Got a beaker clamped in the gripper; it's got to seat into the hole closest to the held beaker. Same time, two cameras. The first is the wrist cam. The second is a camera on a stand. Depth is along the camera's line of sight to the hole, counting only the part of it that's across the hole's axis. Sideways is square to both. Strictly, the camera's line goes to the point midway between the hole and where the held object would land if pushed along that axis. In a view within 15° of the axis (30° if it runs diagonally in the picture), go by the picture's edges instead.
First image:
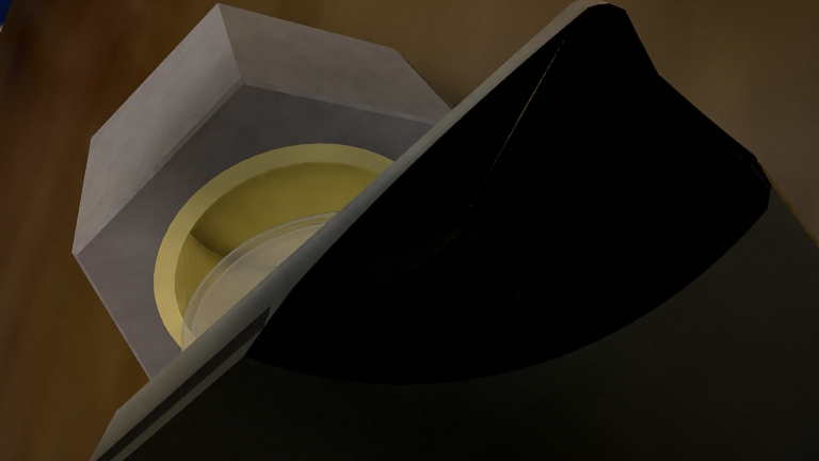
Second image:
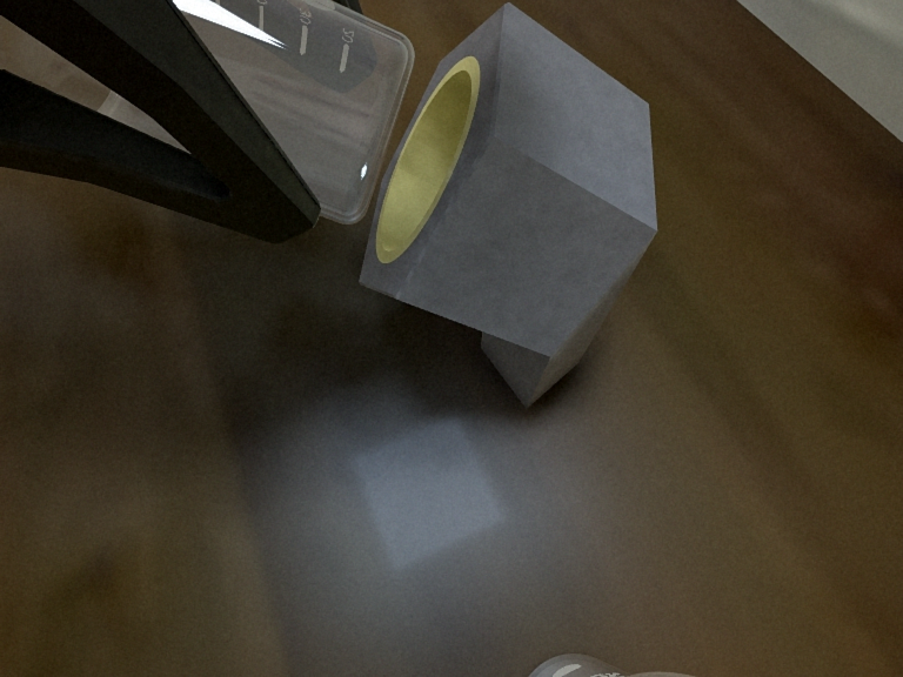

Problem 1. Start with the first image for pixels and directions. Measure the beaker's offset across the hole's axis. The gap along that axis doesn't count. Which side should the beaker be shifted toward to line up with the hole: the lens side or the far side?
the far side

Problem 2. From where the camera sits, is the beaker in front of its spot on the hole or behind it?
in front

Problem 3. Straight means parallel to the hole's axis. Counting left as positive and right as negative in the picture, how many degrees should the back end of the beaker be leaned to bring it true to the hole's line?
2°

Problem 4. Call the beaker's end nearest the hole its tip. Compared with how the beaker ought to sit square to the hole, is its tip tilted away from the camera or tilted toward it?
Toward it

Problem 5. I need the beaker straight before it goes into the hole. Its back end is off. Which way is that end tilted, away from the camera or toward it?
Away from the camera.

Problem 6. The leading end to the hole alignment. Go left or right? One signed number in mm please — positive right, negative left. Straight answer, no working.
0.5
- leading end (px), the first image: (313, 298)
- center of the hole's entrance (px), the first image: (309, 276)
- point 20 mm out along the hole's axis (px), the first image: (335, 356)
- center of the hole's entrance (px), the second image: (420, 163)
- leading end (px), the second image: (389, 141)
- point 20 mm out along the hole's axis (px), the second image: (340, 122)
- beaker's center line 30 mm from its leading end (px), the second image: (252, 85)
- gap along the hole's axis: 9.1 mm
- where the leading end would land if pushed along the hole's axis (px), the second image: (425, 160)
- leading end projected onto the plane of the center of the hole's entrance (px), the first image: (303, 265)
